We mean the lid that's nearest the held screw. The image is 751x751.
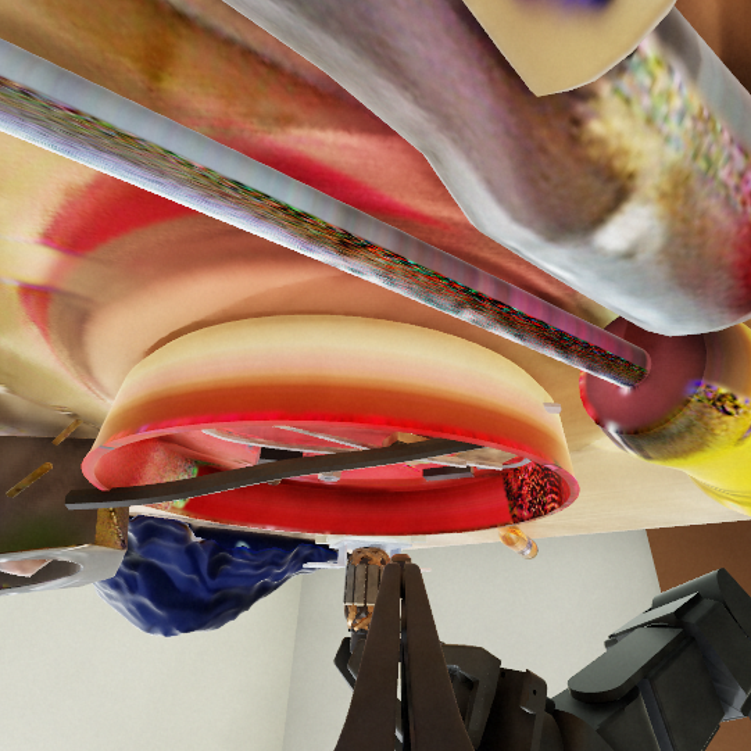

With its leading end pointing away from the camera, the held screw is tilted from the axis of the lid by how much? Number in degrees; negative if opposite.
4

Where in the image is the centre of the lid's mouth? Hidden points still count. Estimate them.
[347, 504]

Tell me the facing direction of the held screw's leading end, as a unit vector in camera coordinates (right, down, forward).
[0.02, -0.86, 0.52]

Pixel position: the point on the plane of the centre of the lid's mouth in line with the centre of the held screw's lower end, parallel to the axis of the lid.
[401, 509]

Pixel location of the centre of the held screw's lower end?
[400, 554]

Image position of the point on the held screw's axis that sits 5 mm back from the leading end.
[400, 575]

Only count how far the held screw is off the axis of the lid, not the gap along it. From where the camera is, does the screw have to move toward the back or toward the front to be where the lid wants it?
front

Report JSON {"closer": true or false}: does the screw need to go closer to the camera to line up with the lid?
{"closer": true}

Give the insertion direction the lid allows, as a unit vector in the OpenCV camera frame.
[0.01, -0.89, 0.46]

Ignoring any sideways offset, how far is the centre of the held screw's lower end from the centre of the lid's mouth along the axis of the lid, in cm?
1.12 cm
